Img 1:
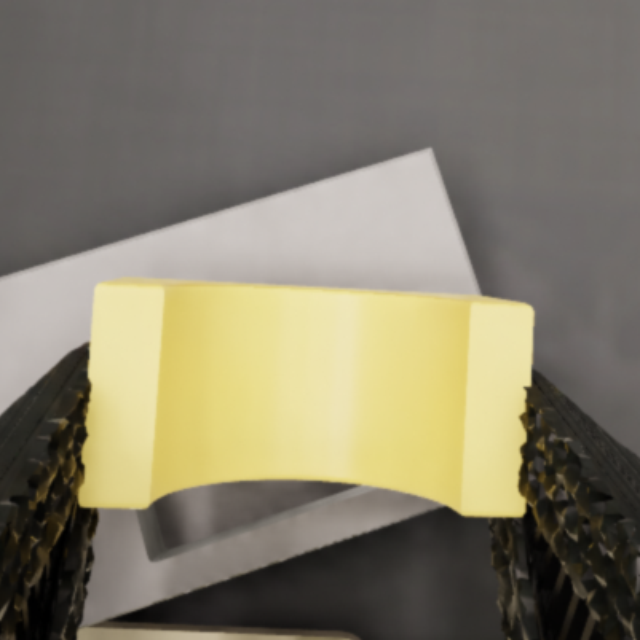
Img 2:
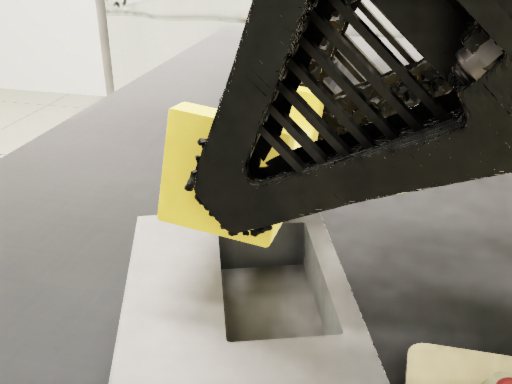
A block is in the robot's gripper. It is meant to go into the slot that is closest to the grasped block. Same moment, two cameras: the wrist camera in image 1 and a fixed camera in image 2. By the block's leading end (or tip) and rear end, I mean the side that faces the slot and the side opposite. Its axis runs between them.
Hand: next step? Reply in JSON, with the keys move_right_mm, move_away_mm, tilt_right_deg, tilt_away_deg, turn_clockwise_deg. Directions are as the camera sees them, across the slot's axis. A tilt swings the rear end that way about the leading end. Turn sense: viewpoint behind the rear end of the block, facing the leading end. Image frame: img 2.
{"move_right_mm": 7.8, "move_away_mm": -4.6, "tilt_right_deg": -10, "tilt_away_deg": -4, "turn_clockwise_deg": -20}
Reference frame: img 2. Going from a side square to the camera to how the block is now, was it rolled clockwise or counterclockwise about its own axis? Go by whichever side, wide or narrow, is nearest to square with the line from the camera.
clockwise
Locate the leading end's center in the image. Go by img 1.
(299, 376)
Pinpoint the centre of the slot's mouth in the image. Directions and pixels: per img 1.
(288, 428)
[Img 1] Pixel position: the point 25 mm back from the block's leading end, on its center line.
(312, 399)
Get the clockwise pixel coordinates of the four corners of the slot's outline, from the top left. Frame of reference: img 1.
(107, 399), (418, 301), (469, 458), (149, 564)
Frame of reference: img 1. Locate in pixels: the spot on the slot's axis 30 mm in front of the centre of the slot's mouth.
(278, 433)
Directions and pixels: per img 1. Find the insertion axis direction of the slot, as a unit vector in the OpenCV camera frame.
[-0.03, 0.22, 0.98]
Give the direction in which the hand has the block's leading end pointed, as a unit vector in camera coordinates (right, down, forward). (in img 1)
[-0.13, 0.07, 0.99]
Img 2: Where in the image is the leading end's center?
(243, 194)
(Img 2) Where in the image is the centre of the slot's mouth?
(271, 272)
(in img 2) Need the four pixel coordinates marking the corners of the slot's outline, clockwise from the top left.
(217, 227), (304, 222), (344, 334), (226, 342)
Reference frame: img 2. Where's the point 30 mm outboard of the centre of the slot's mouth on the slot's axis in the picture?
(271, 178)
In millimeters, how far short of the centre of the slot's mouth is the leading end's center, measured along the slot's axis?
23 mm
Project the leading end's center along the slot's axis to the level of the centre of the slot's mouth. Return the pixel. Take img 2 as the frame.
(245, 264)
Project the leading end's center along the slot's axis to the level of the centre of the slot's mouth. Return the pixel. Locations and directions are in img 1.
(304, 380)
